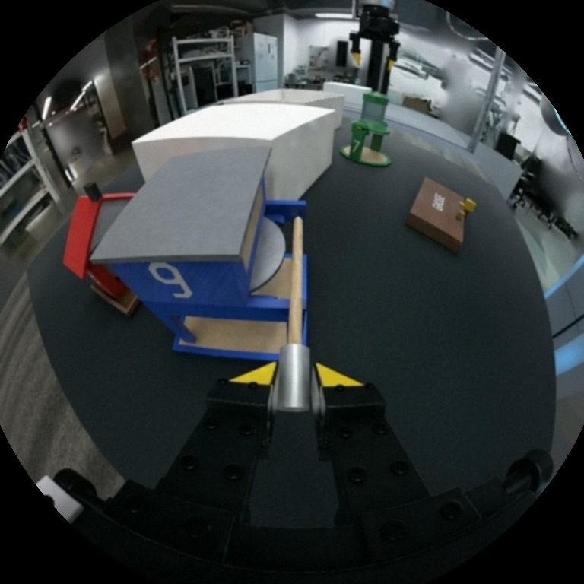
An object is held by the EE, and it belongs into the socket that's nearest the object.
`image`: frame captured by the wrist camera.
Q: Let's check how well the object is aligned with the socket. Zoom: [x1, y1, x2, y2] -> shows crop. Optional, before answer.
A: [250, 170, 350, 270]
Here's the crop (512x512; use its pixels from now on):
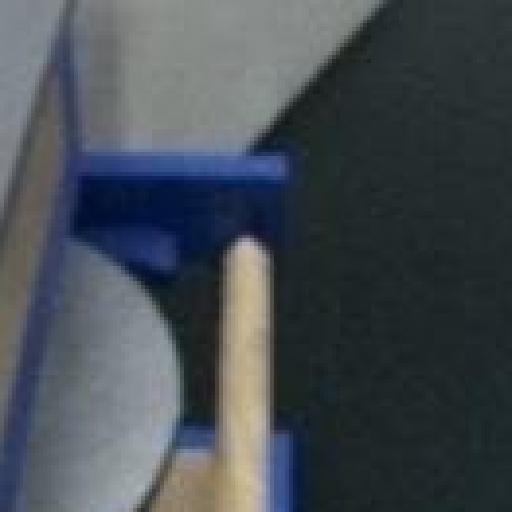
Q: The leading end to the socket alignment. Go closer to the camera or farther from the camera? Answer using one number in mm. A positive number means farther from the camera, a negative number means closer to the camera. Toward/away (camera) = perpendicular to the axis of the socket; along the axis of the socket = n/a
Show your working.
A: Leading end at x=247, y=245, socket at x=232, y=219
Gap along the axis ≈ 13.9 mm
Pushed straight in, it lands at x=248, y=203
Its miss has a component of 16.8 px closer to the camera
Scale that way ≈ 3.8 px/mm
Offset = 16.8 / 3.8 = 4.4 mm
So: 4.4
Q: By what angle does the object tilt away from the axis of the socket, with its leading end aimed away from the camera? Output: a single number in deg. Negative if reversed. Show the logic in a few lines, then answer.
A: If it were straight, the object would be seen about 39° from end-on
It's seen about 32° from end-on
Its rear end leans 39 - 32 = 7° closer to the camera, so its leading end points farther from the camera
So: 7
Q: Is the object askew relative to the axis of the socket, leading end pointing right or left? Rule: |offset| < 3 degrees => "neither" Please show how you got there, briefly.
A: Leading end at x=247, y=245
50 mm back along its center line: x=243, y=408
If it were straight, that would be at x=241, y=434
The difference has a component of 0.6 px right
At about 6.09 px/mm, that's 0.6 / 6.09 = 0.1 mm
Its rear end leans asin(0.1 / 50) = 0° that way
So: neither
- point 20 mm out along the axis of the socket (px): x=229, y=281
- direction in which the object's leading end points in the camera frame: [0.03, -0.78, 0.63]
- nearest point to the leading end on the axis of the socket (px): x=230, y=261
